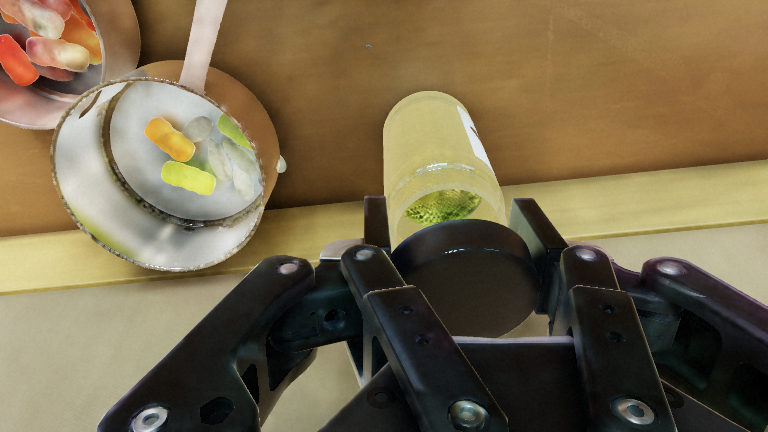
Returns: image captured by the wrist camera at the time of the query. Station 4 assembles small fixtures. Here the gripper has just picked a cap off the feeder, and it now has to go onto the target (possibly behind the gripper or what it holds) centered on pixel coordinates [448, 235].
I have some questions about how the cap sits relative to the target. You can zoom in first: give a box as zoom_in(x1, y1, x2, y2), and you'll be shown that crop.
zoom_in(330, 160, 570, 400)
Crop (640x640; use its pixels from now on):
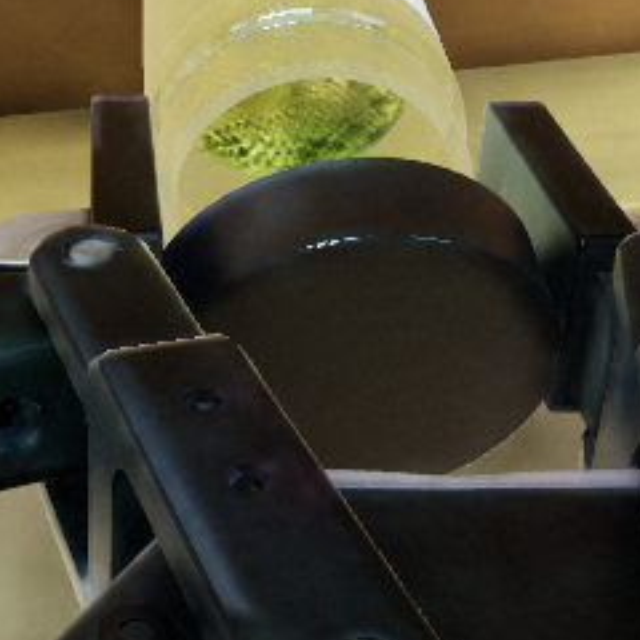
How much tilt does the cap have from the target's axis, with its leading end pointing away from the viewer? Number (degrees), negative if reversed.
-11
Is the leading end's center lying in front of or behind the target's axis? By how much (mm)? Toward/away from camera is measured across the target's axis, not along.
behind, 2.9 mm
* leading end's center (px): (337, 299)
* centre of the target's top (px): (315, 201)
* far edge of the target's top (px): (340, 322)
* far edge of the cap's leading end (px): (360, 413)
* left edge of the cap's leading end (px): (147, 336)
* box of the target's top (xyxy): [156, 61, 474, 325]
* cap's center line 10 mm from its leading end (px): (353, 369)
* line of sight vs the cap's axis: 50°
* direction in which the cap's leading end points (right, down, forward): [-0.06, -0.67, 0.74]
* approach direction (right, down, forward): [0.00, -0.53, 0.85]
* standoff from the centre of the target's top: 15.6 mm
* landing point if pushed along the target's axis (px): (321, 220)
